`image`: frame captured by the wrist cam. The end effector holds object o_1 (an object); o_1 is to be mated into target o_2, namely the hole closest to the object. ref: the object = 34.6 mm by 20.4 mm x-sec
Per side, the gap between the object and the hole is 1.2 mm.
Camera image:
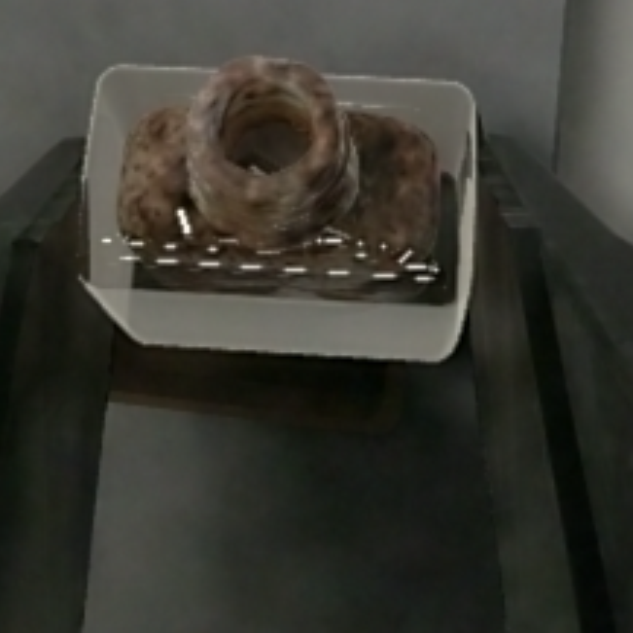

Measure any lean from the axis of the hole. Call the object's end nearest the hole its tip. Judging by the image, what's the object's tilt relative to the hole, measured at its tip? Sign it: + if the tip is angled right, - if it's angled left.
-5.5°
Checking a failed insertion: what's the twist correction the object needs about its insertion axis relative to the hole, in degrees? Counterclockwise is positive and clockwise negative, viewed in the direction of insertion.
-2.8°
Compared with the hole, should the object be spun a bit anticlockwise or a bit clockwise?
clockwise
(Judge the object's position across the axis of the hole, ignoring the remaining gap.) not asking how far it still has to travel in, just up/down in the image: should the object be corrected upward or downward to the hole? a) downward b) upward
a
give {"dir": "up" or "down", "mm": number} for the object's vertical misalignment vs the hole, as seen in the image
{"dir": "up", "mm": 6.6}
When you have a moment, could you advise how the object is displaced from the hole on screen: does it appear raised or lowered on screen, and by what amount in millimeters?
Raised, 6.6 mm
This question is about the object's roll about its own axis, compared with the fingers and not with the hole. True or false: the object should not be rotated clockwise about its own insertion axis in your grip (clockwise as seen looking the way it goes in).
True
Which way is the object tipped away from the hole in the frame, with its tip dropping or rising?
dropping
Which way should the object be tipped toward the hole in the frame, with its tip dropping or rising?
rising
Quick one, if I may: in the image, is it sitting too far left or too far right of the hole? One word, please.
right
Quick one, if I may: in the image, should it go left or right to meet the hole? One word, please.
left
